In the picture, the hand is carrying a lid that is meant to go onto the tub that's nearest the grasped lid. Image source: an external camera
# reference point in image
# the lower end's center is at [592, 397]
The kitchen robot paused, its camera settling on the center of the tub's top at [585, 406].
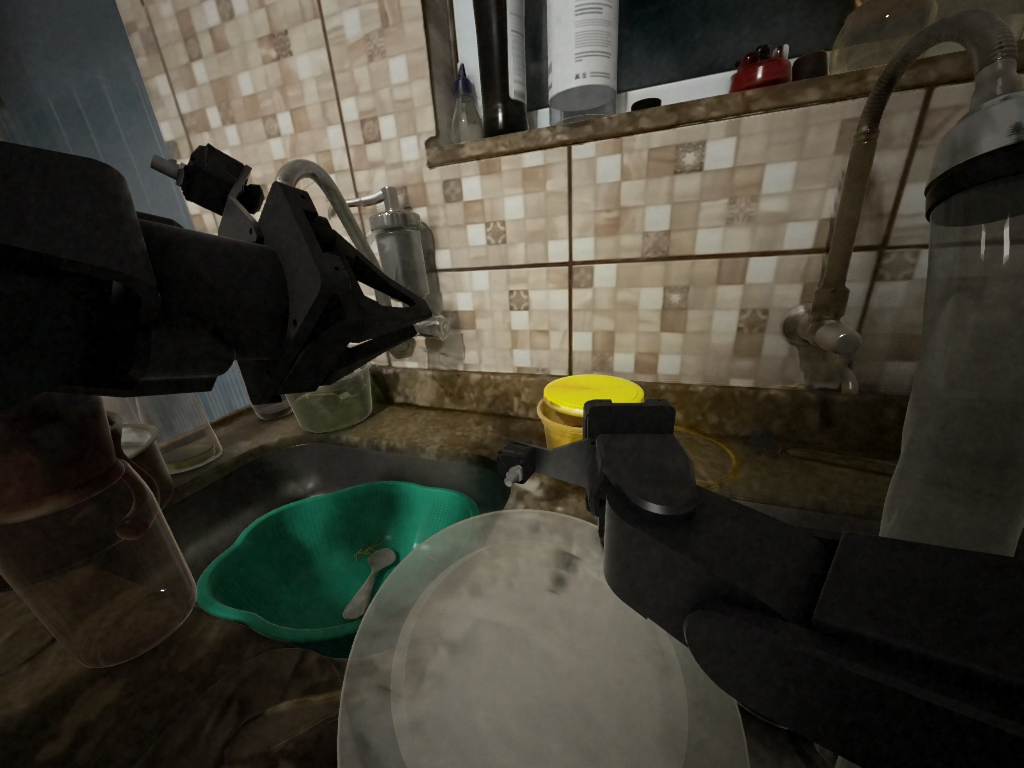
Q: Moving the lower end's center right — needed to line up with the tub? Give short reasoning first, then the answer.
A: Lower end at [592, 397], tub at [585, 406]
Gap along the axis ≈ 6.2 mm
Pushed straight on, it lands at [592, 401]
Its miss has a component of 7.1 px right
Scale that way ≈ 0.86 px/mm
Offset = 7.1 / 0.86 = 8.3 mm
So: no

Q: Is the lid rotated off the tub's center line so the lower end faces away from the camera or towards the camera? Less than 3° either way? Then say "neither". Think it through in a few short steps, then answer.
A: If it were straight, the lid would be seen about 67° from end-on
It's seen about 67° from end-on
Its rear end leans 67 - 67 = 0°
So: neither
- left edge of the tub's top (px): [537, 405]
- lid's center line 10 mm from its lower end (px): [592, 389]
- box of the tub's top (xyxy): [536, 388, 635, 429]
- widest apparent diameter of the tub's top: 99 px
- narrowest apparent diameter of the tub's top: 41 px
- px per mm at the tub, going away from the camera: 0.4
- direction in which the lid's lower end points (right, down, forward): [0.06, 0.94, 0.35]
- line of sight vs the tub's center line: 65°
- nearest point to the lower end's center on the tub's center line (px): [585, 401]
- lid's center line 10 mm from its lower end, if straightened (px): [592, 389]
